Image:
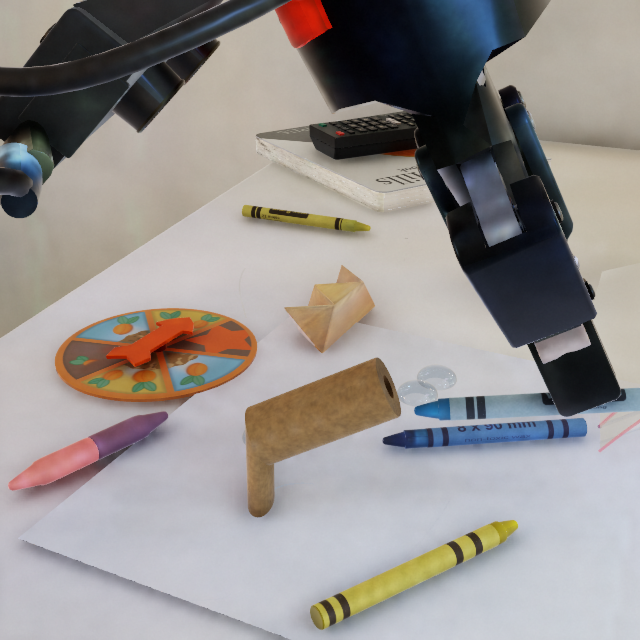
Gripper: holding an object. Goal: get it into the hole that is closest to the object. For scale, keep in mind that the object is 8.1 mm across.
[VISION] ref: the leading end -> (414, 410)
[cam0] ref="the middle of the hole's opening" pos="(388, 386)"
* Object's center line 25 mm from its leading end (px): (485, 407)
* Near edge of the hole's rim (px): (386, 387)
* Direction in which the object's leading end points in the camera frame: [-0.99, 0.06, 0.12]

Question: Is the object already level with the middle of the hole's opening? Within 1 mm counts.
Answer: No
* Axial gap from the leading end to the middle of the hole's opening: 4.8 mm
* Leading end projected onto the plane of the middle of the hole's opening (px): (401, 415)
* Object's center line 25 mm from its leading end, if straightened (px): (480, 386)

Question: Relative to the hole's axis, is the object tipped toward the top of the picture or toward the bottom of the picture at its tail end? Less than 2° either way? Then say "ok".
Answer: Down

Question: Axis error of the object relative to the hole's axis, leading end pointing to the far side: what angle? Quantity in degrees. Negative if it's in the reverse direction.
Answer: -9
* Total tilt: 20°
